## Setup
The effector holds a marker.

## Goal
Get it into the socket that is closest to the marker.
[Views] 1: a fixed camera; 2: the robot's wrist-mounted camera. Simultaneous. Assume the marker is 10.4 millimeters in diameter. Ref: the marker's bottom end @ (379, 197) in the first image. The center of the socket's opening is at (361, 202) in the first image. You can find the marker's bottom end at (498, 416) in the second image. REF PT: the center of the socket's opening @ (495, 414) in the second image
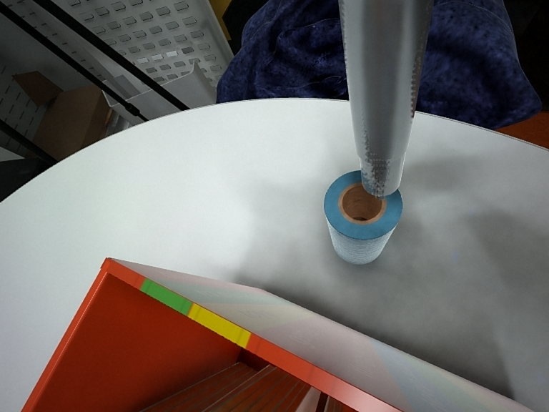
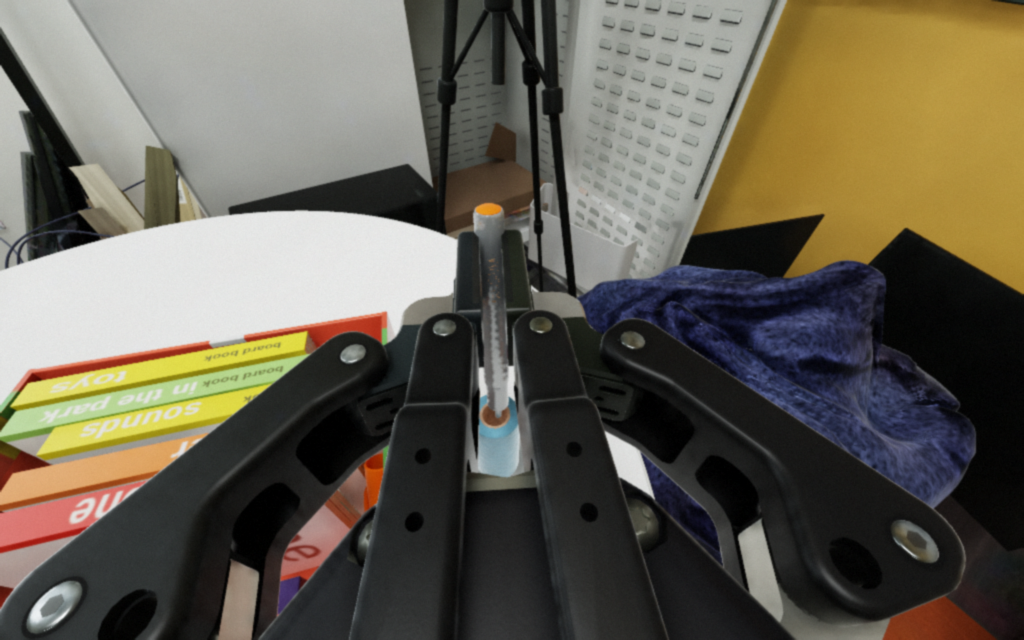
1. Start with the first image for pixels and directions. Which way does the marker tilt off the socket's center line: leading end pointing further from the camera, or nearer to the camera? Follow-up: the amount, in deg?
1° nearer
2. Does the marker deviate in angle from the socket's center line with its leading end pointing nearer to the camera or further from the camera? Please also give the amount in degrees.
1° nearer
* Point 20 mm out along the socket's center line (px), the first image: (365, 173)
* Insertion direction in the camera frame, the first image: [0.26, 0.36, 0.90]
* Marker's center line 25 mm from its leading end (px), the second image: (496, 381)
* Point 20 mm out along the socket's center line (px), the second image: (493, 391)
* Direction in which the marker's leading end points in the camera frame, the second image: [0.00, 0.76, 0.65]
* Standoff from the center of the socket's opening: 5.7 mm
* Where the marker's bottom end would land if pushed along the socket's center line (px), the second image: (498, 422)
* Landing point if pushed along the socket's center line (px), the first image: (377, 204)
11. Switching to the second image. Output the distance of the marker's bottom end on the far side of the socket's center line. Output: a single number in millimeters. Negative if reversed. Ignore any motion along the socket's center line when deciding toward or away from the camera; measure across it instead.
-4.6
